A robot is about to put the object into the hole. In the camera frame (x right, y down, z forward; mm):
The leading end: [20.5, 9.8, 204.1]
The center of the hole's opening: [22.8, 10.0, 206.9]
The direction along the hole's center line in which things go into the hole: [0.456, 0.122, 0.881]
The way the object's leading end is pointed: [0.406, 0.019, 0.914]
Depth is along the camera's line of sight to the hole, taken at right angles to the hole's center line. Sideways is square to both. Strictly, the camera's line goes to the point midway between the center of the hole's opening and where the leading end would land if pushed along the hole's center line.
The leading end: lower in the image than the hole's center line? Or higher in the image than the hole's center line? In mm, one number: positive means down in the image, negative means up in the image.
0
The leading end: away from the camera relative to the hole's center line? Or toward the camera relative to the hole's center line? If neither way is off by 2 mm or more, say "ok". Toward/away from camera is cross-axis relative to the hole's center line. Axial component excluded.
ok
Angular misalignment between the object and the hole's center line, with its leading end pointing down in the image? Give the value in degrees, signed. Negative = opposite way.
-5
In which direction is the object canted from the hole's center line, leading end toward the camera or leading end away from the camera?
away
